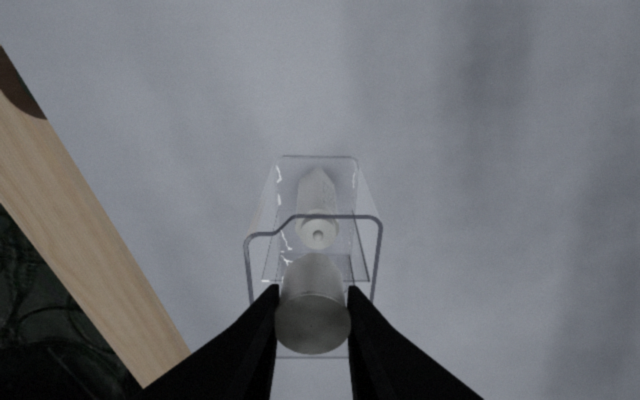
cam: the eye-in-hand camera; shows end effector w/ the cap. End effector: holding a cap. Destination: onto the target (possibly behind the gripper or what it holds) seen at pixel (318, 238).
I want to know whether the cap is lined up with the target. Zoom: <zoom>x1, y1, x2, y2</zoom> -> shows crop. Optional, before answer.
<zoom>240, 230, 390, 380</zoom>
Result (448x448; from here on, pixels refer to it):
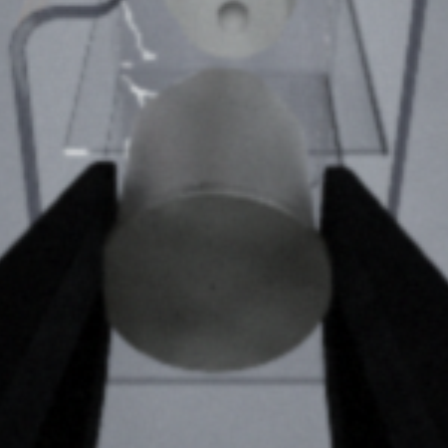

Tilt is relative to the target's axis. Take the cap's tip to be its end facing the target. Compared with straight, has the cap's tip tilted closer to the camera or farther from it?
Farther from the camera.

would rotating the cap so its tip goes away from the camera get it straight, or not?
no

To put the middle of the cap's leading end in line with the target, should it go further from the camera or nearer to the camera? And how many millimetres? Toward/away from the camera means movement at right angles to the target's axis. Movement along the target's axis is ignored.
further, 3.3 mm

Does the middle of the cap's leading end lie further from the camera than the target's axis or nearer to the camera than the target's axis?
nearer

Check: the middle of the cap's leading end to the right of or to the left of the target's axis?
left

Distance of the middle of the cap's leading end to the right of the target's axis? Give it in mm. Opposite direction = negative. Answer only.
-2.3
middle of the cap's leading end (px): [217, 141]
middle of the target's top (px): [233, 26]
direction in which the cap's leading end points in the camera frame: [-0.01, -0.39, 0.92]
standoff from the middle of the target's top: 33.1 mm
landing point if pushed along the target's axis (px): [219, 10]
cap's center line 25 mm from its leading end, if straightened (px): [216, 290]
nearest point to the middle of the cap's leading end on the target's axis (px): [234, 160]
